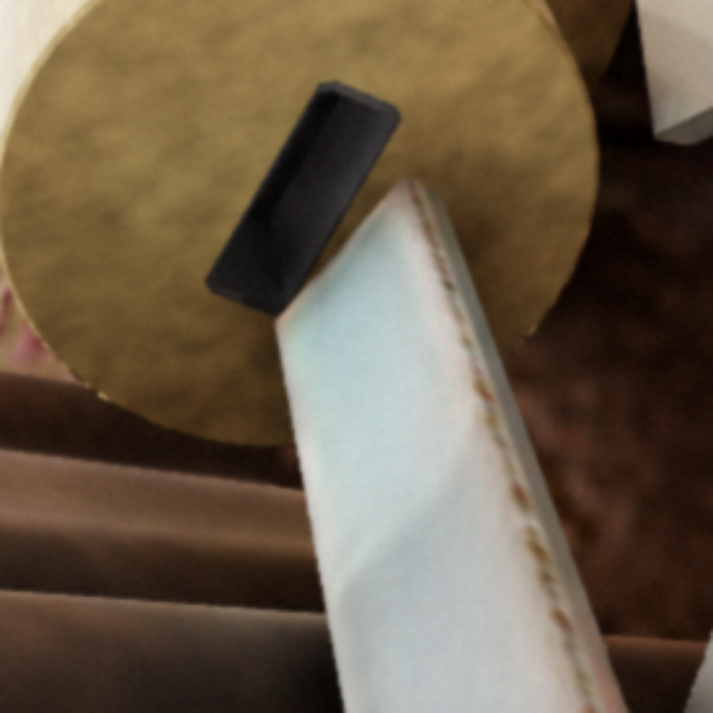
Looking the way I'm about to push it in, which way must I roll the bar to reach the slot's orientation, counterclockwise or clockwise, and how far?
Counterclockwise, 12°.
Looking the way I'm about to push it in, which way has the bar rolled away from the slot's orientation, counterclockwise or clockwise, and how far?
Clockwise, 12°.
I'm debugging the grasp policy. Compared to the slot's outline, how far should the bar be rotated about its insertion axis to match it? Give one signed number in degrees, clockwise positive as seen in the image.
-12°
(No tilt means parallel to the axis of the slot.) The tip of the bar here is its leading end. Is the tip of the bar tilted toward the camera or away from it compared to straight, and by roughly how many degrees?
Away from the camera, 5°
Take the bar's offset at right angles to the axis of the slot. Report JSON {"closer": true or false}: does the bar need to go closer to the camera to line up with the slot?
{"closer": true}
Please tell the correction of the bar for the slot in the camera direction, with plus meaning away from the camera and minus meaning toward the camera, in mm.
-6 mm
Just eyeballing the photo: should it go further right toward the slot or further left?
It should go further left.
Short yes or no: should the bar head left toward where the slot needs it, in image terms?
Yes
